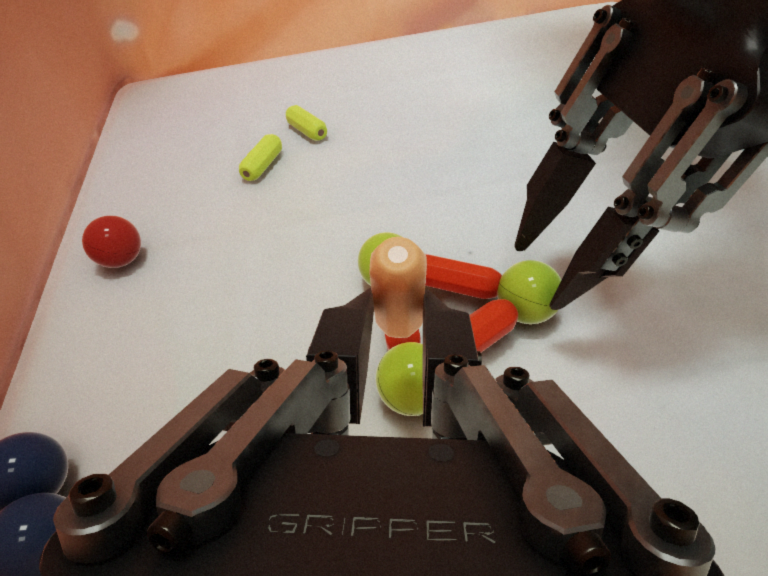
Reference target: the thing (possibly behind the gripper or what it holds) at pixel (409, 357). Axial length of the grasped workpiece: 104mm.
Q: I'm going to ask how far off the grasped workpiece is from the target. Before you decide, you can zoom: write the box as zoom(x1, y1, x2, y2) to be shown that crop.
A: zoom(320, 250, 470, 400)
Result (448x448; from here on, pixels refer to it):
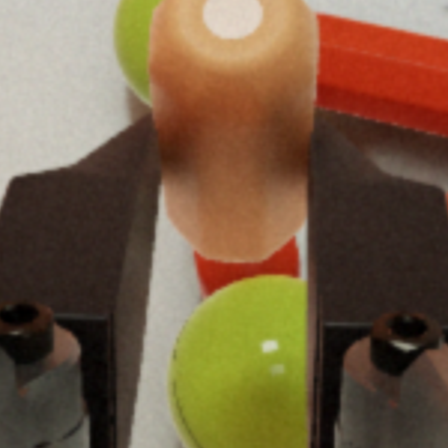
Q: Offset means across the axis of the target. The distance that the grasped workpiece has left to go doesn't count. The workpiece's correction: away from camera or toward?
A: Away from the camera.
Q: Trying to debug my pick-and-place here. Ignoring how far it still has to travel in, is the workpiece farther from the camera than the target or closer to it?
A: Closer
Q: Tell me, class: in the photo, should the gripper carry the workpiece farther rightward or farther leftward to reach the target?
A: It should carry it farther rightward.
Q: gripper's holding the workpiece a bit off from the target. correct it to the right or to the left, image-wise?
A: to the right
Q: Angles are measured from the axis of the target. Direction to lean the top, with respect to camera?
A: Away from the camera.
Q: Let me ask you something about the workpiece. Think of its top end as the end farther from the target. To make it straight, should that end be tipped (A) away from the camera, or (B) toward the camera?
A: A
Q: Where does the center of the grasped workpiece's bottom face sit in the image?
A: (239, 289)
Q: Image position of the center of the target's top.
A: (268, 319)
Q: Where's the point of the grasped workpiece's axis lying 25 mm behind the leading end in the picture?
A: (237, 220)
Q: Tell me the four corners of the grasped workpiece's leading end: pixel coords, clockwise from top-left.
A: (140, 283), (244, 197), (339, 294), (233, 385)
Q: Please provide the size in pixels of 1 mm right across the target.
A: 6.6
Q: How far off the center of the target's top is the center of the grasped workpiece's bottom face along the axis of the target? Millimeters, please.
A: 10.7 mm
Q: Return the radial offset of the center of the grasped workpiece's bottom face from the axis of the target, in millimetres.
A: 4.4 mm
